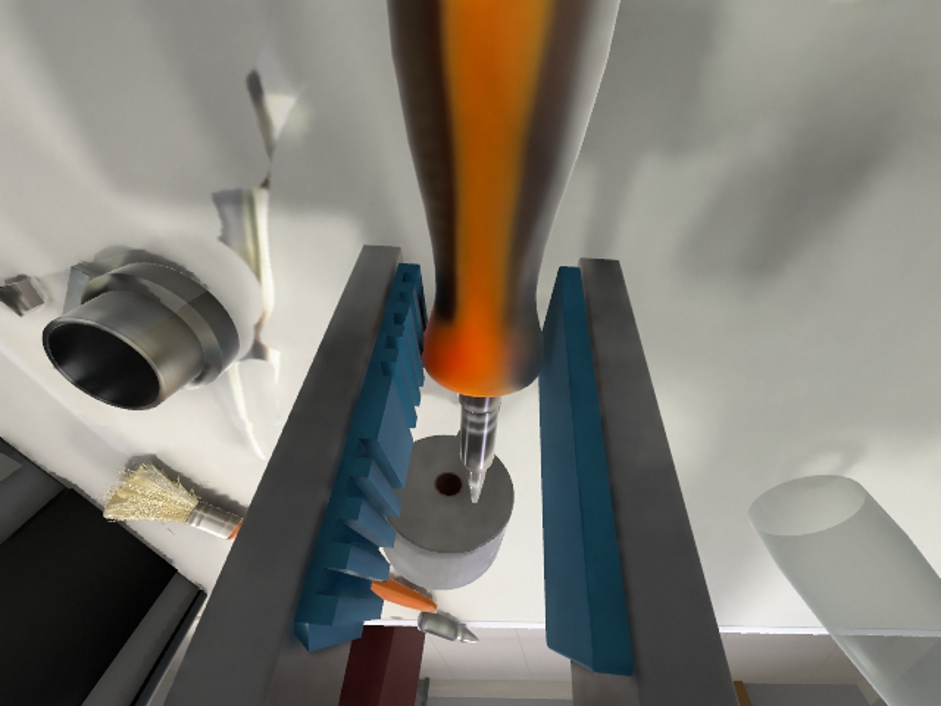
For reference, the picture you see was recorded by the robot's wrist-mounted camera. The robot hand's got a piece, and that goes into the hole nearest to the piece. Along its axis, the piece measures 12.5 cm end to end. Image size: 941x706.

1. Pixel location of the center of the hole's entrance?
(448, 484)

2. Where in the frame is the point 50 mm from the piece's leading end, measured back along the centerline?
(483, 337)

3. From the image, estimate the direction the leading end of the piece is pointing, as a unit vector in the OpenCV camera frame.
[-0.02, 0.82, 0.56]

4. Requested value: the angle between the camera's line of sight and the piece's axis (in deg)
33°

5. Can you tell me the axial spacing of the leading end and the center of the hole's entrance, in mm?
5.6 mm

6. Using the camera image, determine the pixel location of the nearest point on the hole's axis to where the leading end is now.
(450, 471)

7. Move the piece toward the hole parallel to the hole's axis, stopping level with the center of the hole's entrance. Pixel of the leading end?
(471, 512)

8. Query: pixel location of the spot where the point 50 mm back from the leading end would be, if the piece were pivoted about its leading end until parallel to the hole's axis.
(513, 338)

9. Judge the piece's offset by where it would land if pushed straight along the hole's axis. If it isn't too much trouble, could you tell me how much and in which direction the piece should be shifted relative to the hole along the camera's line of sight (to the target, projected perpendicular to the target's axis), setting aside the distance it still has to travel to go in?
7.2 mm away from the camera

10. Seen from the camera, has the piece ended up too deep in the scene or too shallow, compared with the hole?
Too shallow

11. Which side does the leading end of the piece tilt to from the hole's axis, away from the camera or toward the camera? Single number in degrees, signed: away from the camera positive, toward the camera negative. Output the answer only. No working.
1

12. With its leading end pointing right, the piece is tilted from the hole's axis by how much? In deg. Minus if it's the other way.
6

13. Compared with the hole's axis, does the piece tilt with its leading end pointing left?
No
